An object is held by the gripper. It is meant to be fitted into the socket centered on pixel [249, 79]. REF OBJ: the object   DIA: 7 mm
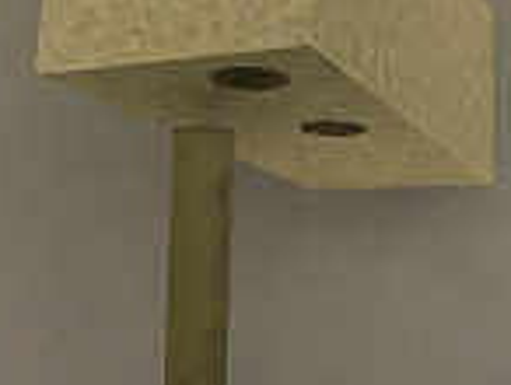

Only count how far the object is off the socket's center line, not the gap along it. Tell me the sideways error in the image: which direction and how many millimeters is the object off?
Left, 4 mm
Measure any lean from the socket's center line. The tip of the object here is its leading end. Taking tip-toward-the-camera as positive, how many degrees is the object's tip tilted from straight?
19.1 degrees
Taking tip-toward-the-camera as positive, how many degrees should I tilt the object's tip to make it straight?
-19.1 degrees
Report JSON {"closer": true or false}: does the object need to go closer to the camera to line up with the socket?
{"closer": true}
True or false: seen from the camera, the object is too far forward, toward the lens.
False
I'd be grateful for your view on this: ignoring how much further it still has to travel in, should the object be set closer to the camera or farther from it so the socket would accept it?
closer
